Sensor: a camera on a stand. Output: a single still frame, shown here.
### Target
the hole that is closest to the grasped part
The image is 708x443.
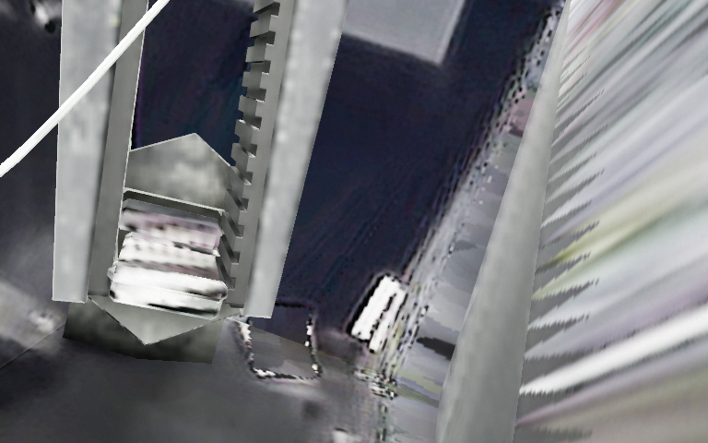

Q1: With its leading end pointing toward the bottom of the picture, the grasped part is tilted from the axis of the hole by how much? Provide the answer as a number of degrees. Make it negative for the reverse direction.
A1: -16.2
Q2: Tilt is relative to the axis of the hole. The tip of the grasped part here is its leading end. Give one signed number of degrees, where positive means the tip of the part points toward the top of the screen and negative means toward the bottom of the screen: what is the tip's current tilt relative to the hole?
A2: 16.2
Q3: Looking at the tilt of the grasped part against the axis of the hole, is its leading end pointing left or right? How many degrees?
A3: 2.9 deg right
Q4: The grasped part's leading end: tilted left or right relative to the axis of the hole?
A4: right
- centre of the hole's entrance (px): [170, 238]
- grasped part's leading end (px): [170, 236]
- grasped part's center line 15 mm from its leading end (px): [167, 264]
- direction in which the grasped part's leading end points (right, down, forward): [-0.21, -0.29, 0.93]
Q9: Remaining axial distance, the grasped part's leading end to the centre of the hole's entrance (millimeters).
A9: Unclear from nearly end-on: about 0 to 7 mm. A side view would settle it.
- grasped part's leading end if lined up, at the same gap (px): [171, 238]
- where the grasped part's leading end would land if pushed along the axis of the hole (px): [170, 236]
